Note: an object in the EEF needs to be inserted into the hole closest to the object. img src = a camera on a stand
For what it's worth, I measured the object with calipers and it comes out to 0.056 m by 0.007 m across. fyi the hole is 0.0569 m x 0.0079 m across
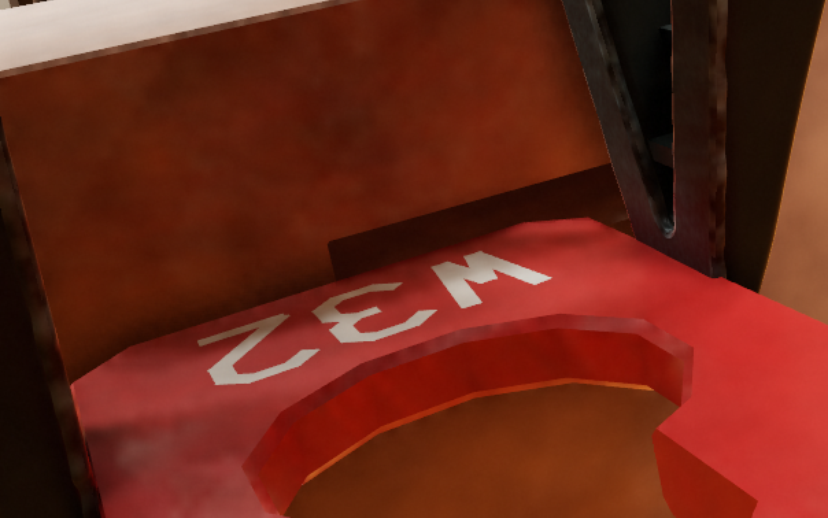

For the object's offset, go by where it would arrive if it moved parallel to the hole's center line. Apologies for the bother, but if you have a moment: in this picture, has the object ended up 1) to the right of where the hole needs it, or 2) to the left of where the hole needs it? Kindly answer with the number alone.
2
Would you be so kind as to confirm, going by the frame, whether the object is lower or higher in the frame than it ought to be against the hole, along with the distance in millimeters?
Lower, 5.6 mm
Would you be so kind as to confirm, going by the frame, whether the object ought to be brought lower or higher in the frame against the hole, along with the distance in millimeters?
Higher, 5.6 mm
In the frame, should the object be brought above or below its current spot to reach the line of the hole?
Above
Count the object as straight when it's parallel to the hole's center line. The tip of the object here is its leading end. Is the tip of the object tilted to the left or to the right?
The tip is tilted to the left.
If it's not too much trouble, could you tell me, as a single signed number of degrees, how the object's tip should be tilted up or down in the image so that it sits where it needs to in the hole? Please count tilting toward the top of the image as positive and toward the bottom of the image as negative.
+7°
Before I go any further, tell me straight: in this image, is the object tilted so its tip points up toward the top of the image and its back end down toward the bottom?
No
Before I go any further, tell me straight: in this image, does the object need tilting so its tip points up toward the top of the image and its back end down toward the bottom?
Yes
